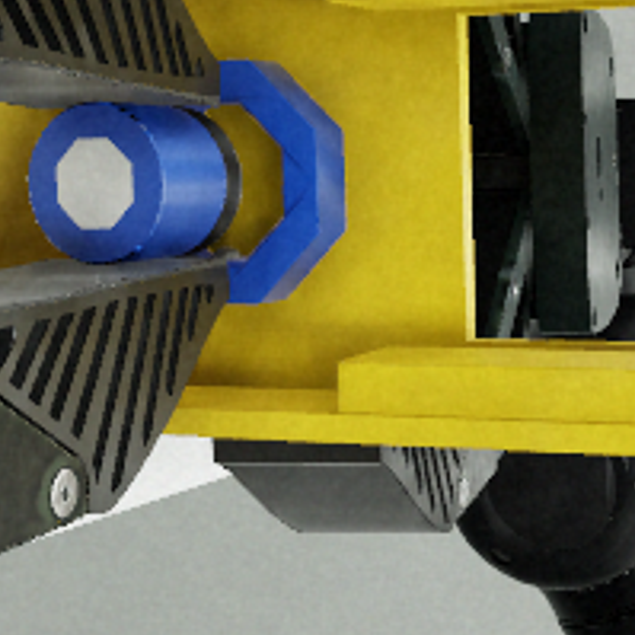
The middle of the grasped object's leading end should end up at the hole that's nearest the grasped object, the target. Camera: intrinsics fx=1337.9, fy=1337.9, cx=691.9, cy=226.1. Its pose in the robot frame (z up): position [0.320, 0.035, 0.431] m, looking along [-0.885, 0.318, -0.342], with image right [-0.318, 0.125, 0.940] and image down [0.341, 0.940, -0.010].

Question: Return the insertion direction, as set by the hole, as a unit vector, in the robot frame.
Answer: [-0.96, 0.28, -0.09]
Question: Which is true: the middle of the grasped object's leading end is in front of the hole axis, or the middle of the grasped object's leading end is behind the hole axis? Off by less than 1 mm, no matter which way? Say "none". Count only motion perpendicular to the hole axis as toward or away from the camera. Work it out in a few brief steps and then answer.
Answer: Leading end at (186, 180), hole at (208, 182)
Gap along the axis ≈ 0.6 mm
Pushed straight in, it lands at (188, 180)
Its miss has a component of 19.7 px away from the viewer
Scale that way ≈ 5.86 px/mm
Offset = 19.7 / 5.86 = 3.4 mm
Answer: behind
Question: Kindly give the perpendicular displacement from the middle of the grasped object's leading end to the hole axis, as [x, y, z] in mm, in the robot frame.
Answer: [-0.2, 0.4, 3.4]
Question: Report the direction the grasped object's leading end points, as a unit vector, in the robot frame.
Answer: [-0.95, 0.29, -0.07]
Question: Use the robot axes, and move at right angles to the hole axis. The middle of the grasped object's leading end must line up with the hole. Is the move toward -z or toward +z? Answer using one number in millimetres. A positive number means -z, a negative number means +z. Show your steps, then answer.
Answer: Move toward the bottom of the picture ≈ 0.4 mm, along [0.28, 0.96, 0.02]
Move away from the viewer ≈ -3.4 mm, along [0.09, 0.00, -1.00]
z: 0.4 × 0.02 + -3.4 × -1.0 = 3.4 mm
Answer: -3.4
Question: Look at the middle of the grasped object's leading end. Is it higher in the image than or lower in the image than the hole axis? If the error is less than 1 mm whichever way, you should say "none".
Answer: none
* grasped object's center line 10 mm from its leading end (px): (141, 182)
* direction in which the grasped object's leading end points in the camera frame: [0.27, -0.05, 0.96]
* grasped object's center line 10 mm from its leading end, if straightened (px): (142, 183)
